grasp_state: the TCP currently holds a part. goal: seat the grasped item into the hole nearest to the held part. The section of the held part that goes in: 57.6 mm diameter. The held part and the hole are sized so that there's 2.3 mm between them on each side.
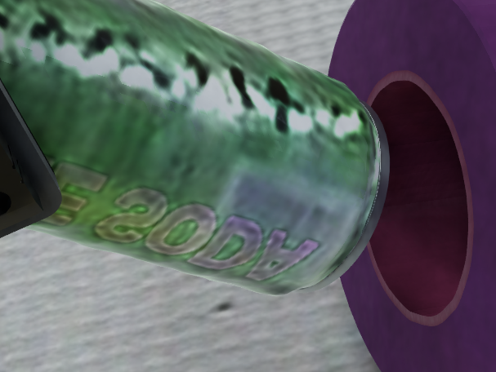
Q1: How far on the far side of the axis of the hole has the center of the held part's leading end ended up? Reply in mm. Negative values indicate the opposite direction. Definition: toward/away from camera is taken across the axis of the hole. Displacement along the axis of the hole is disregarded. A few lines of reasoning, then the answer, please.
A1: Leading end at (318,193), hole at (409,199)
Gap along the axis ≈ 26.0 mm
Pushed straight in, it lands at (411,181)
Its miss has a component of 4.1 px closer to the camera
Scale that way ≈ 1.69 px/mm
Offset = 4.1 / 1.69 = 2.4 mm
Answer: -2.4
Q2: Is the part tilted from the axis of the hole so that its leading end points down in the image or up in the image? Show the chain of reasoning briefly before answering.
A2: Leading end at (318,193)
50 mm back along its center line: (155,137)
If it were straight, that would be at (127,218)
The difference has a component of 75.1 px up in the image
At about 4.25 px/mm, that's 75.1 / 4.25 = 17.7 mm
Its tail end leans asin(17.7 / 50) = 21° that way, so its leading end points down in the image
Answer: Down
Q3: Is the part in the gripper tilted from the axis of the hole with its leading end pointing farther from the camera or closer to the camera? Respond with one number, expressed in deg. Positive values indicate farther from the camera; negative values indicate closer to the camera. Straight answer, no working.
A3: 19
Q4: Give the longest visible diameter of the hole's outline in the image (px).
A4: 237 px
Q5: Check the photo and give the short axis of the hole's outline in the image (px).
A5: 104 px
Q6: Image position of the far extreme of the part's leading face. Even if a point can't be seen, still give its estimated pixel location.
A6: (258,191)
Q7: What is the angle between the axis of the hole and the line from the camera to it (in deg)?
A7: 64 degrees
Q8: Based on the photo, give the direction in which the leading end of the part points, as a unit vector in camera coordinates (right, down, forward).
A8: [0.78, 0.23, 0.59]
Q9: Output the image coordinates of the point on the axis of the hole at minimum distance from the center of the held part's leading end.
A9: (317,211)
